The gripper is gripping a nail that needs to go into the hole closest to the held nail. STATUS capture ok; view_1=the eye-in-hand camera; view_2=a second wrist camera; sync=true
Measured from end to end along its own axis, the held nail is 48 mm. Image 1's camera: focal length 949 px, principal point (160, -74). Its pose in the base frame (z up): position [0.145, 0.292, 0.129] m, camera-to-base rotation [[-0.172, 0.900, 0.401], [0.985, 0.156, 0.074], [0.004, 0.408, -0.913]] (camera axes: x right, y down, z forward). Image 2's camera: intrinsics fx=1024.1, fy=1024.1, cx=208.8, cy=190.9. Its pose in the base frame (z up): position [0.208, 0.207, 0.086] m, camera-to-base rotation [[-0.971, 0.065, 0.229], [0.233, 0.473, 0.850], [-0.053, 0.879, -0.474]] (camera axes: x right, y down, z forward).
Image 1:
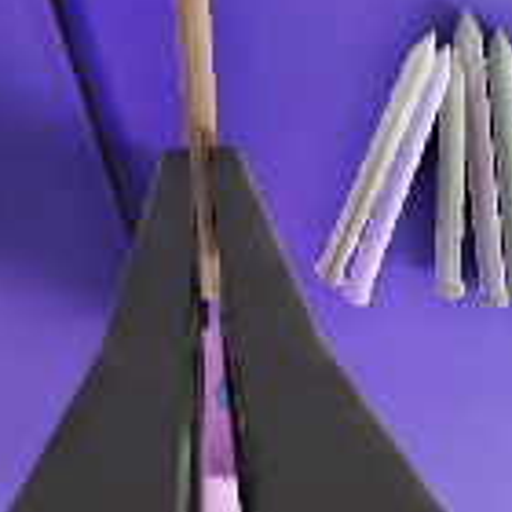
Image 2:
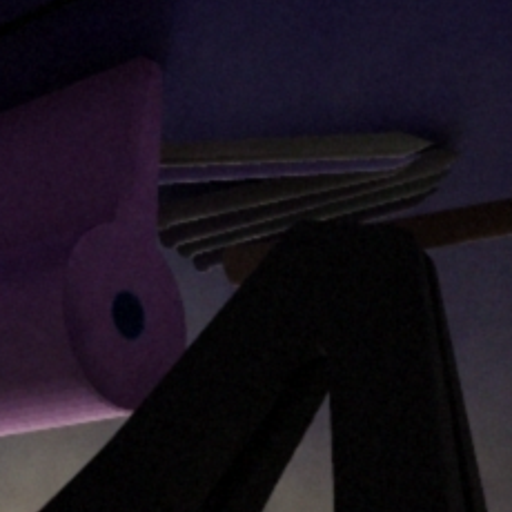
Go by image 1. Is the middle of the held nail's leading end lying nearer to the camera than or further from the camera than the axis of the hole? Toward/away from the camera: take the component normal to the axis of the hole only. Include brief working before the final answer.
Image 1: leading end at (210, 285), hole at (240, 390)
Image 2: leading end at (230, 265), hole at (128, 314)
Let g be the gap along the axis, d the offset away from image 1's camera, and s the offset to the right in image 1
s ≈ -0.1 mm
In image 1 it looks 12.5 mm out along the axis: 0.65 g + 0.76 d = 12.5
In image 2 it looks -2.9 mm across the axis (down is positive): -0.94 d + 0.33 s = -2.9
Solving: g = 15.7 mm, d = 3.1 mm
=> Further

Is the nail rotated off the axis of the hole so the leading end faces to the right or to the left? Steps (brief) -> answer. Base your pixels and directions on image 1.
Leading end at (210, 285)
30 mm back along its center line: (196, 88)
If it were straight, that would be at (158, 94)
The difference has a component of 38.3 px to the right
At about 8.64 px/mm, that's 38.3 / 8.64 = 4.4 mm
Its rear end leans asin(4.4 / 30) = 8° that way, so its leading end points to the left
=> Left
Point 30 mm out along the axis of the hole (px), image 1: (192, 216)
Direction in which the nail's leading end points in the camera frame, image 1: [0.08, 0.91, 0.40]
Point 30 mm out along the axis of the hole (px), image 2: (337, 266)
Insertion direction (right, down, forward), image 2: [-0.81, 0.24, 0.54]
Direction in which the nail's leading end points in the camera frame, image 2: [-0.88, 0.19, 0.43]
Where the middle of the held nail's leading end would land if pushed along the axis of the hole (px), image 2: (127, 291)
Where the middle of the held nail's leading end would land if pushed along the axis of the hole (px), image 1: (234, 372)

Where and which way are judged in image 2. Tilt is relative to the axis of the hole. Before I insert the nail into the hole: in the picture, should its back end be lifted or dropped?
Lifted

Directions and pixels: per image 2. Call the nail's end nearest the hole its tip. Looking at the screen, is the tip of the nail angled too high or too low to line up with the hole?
Too high
